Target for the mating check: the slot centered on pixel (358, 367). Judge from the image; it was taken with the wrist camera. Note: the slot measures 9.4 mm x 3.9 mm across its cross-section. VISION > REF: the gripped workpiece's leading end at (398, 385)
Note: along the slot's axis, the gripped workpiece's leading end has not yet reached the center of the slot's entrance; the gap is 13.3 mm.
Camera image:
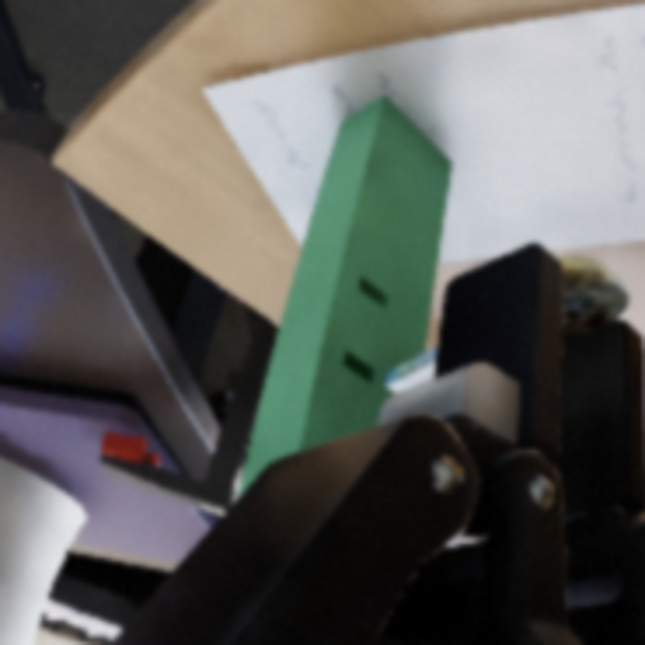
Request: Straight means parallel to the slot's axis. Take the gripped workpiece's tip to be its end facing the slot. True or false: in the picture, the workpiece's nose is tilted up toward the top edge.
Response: False
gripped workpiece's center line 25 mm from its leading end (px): (489, 339)
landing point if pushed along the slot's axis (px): (354, 400)
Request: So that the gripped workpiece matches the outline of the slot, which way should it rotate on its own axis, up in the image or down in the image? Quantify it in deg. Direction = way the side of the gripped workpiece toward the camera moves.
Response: Unclear from this view: somewhere between 37 degrees up and 4 degrees up. I'd look again from closer, or from another side.
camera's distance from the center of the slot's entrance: 17.8 cm
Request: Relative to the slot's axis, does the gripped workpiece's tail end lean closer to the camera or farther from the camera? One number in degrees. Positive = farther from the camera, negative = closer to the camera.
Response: 1
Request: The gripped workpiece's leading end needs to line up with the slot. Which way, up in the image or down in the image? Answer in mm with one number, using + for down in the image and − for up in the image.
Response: -6.8
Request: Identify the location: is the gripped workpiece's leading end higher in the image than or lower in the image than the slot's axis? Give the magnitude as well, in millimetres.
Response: 6.8 mm lower
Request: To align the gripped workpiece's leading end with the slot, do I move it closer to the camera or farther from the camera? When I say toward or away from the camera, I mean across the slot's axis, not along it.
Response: farther
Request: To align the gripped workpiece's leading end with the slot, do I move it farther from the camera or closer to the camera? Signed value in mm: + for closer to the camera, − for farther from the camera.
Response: -5.1
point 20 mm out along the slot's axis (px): (425, 342)
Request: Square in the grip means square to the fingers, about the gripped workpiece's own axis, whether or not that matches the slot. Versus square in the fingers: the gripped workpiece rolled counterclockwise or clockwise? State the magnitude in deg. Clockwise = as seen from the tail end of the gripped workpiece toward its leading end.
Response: Can't tell exactly from this view: probably between 4 degrees clockwise and 29 degrees counterclockwise. I'd look again from closer, or from another side.
